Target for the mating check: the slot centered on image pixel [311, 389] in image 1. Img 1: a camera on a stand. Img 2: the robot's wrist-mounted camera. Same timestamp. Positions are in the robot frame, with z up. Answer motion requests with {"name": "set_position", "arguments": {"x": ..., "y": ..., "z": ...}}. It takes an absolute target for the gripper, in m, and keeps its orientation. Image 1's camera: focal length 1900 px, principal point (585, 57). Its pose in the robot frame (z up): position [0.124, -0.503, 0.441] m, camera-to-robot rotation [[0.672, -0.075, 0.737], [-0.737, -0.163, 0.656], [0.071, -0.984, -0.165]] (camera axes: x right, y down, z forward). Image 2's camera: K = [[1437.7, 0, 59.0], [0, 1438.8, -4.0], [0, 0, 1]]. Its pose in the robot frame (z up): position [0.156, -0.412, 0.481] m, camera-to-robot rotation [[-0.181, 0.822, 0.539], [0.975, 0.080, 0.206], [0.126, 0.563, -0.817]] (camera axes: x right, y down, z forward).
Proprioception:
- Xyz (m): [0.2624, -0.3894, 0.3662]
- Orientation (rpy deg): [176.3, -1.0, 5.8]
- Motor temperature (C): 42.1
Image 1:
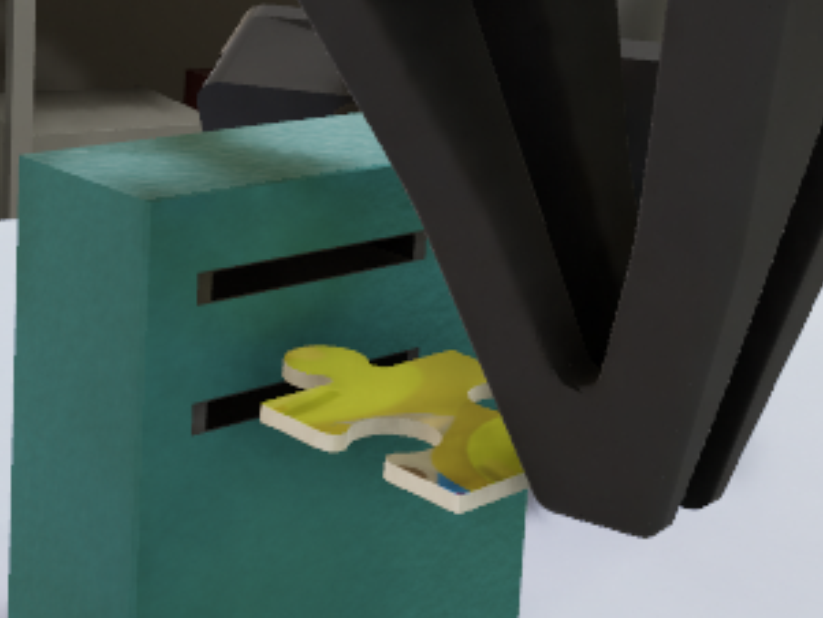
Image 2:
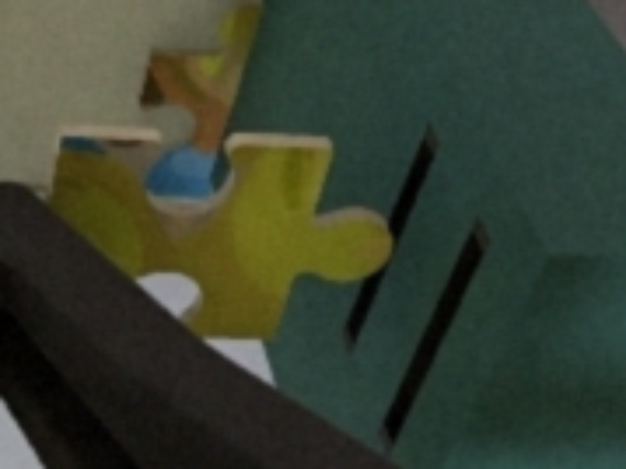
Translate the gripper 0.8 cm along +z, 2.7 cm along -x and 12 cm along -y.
{"name": "set_position", "arguments": {"x": 0.2354, "y": -0.5094, "z": 0.3742}}
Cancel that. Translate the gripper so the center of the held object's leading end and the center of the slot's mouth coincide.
{"name": "set_position", "arguments": {"x": 0.2680, "y": -0.3856, "z": 0.3599}}
